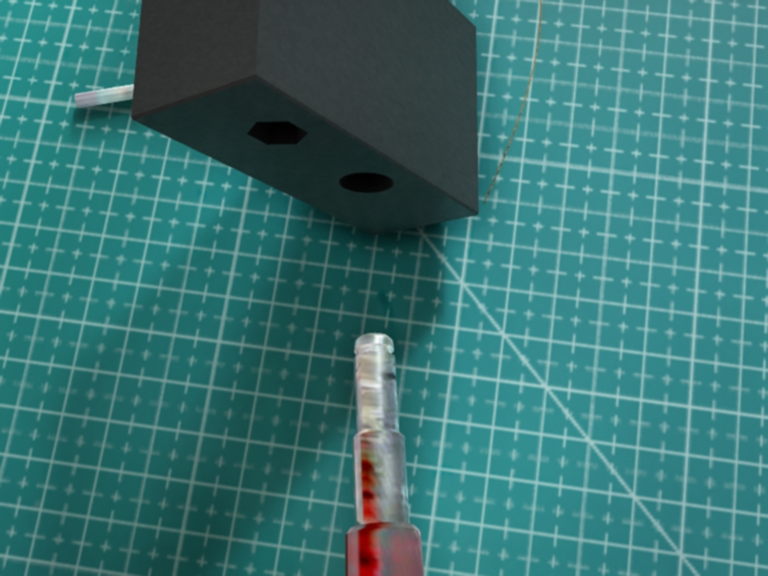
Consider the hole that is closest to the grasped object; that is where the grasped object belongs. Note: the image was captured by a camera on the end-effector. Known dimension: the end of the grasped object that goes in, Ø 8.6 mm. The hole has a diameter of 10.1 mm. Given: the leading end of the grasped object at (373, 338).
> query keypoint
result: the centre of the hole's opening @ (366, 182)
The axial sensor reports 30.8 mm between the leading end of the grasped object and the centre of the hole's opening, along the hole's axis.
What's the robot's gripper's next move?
Tilt the grasped object's back end 3° to the left and 11° further from the camera, pivoting on its leading end. Move the grasped object 1.8 mm to the left and 5.9 mm further from the camera. Then push it straight in.
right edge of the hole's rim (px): (393, 183)
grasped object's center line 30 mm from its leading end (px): (381, 515)
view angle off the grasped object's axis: 67°
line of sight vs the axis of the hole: 68°
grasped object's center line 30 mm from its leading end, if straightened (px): (370, 519)
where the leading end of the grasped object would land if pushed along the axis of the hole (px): (376, 170)
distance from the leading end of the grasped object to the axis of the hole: 6.2 mm
